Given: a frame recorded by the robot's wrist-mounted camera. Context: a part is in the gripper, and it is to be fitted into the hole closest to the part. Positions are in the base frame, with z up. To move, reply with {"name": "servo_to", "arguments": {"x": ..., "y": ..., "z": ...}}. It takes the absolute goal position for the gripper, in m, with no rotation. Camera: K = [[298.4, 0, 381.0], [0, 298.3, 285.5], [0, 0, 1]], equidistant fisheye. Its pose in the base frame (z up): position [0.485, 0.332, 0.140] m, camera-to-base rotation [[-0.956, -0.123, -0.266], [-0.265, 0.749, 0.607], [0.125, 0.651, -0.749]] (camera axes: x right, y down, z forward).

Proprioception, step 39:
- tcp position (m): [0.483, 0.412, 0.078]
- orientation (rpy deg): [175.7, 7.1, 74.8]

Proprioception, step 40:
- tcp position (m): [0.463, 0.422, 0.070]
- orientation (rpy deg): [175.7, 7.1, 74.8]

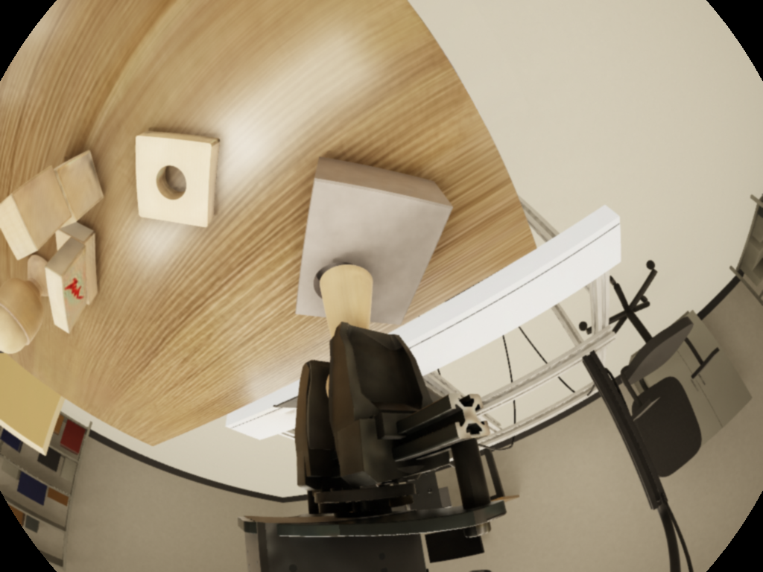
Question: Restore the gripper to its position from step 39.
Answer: {"name": "servo_to", "arguments": {"x": 0.483, "y": 0.412, "z": 0.078}}
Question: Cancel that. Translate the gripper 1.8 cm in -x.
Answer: {"name": "servo_to", "arguments": {"x": 0.445, "y": 0.422, "z": 0.070}}
